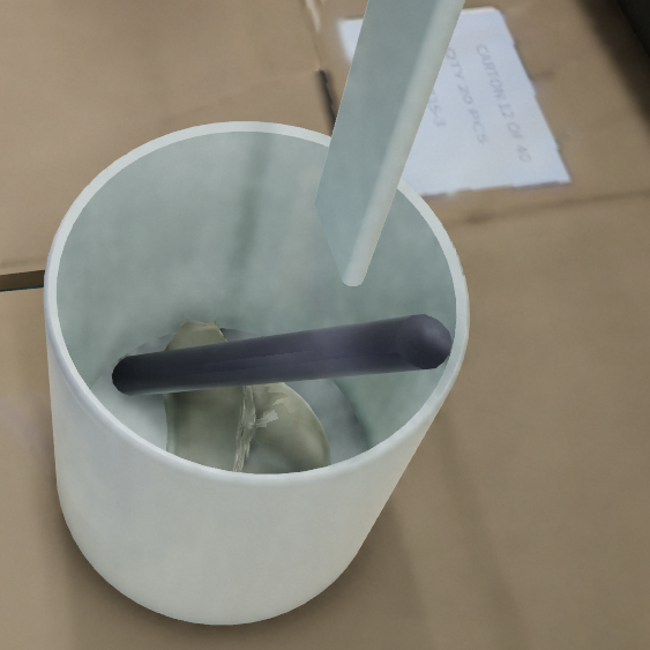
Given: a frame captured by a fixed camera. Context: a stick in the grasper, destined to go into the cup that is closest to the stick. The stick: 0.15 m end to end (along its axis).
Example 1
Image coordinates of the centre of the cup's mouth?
(254, 284)
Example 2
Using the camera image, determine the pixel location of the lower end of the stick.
(337, 240)
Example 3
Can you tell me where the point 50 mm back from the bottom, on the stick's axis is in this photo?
(394, 53)
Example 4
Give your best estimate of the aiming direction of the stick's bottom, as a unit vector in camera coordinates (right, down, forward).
[0.02, 0.54, 0.84]
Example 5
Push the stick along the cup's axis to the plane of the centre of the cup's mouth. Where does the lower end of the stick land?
(319, 301)
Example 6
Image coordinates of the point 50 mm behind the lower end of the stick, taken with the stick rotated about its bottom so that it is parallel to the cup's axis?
(396, 50)
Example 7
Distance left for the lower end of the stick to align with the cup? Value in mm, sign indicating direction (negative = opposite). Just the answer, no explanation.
13
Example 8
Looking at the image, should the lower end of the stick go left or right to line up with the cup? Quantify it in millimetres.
Left, 13 mm
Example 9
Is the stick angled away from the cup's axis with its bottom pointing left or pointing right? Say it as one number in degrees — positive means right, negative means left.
0
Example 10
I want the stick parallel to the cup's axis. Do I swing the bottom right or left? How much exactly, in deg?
0°
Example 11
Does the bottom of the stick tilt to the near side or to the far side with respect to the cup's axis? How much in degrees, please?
Far side, 1°
